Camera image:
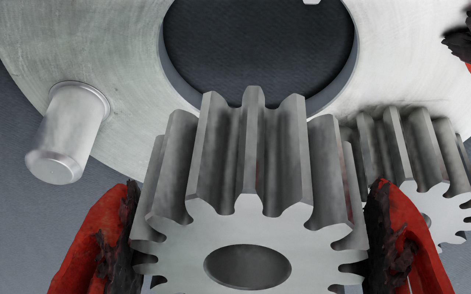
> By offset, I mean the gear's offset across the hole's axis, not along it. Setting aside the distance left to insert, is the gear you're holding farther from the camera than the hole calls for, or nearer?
Farther

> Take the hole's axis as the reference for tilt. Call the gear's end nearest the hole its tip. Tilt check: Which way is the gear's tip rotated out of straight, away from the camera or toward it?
The tip is rotated 5° away from the camera.

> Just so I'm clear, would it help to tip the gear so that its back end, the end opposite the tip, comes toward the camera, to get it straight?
No
